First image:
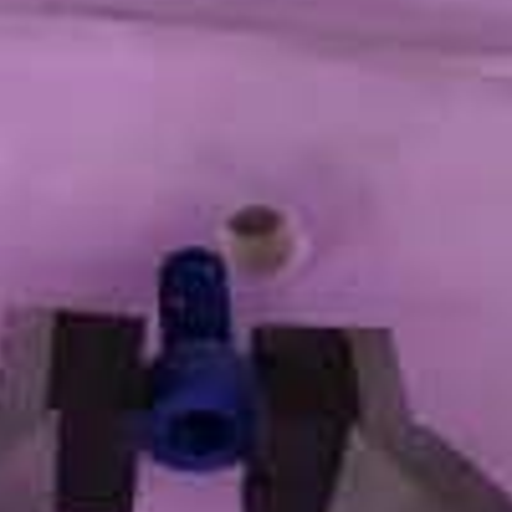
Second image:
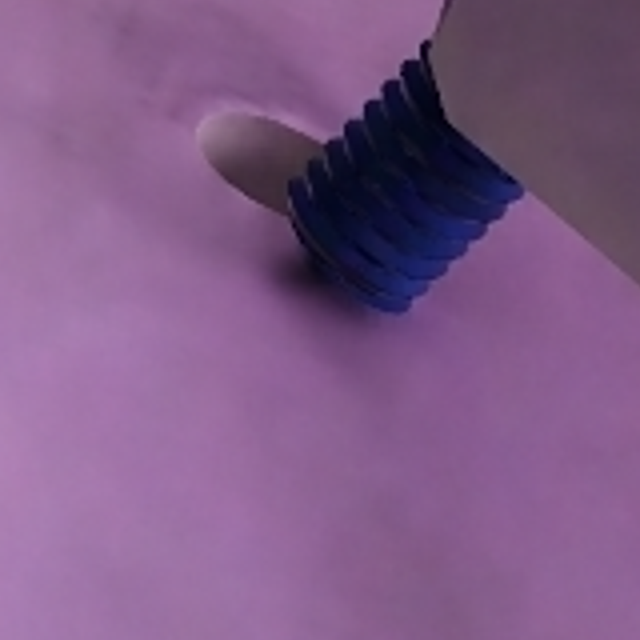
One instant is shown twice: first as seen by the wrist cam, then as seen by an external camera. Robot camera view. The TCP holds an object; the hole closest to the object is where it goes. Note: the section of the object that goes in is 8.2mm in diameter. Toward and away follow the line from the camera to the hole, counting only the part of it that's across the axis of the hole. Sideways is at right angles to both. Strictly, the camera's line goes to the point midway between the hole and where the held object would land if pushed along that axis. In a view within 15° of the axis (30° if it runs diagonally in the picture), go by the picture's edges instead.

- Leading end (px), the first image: [192, 271]
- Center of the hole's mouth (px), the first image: [259, 240]
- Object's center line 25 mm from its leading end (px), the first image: [196, 416]
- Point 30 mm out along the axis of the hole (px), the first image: [277, 347]
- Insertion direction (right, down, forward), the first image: [0.03, -0.15, 0.99]
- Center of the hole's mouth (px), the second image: [284, 166]
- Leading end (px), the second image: [345, 248]
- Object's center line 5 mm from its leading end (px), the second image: [418, 177]
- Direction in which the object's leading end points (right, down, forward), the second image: [-0.58, 0.61, 0.54]
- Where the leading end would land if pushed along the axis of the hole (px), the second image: [332, 271]
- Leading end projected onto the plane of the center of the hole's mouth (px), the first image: [192, 267]
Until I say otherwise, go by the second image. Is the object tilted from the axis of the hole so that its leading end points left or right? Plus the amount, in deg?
Left, 15 deg
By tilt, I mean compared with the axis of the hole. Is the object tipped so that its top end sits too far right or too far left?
right
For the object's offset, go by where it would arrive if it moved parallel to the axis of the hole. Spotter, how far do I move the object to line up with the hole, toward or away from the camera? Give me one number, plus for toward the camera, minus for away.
-8 mm
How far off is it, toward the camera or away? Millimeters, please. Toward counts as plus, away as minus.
+8 mm
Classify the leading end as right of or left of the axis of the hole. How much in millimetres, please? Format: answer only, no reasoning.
Right, 4 mm
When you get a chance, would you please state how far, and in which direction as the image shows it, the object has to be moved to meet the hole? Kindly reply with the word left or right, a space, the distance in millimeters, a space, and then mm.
left 4 mm
